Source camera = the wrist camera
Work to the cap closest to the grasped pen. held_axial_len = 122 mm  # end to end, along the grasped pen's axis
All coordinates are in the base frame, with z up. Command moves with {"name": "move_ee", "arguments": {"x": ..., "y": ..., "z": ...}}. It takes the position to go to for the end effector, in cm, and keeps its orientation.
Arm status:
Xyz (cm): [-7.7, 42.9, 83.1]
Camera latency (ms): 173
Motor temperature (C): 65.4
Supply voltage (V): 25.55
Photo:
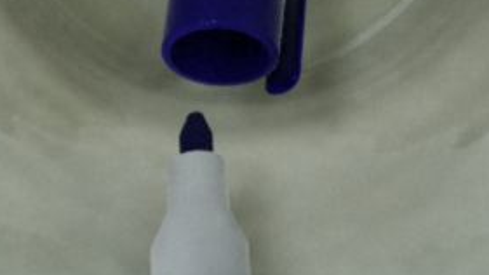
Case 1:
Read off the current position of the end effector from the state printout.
[-7.7, 42.9, 83.1]
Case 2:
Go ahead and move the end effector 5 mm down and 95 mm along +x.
{"name": "move_ee", "arguments": {"x": 1.8, "y": 42.9, "z": 82.6}}
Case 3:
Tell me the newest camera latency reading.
173 ms
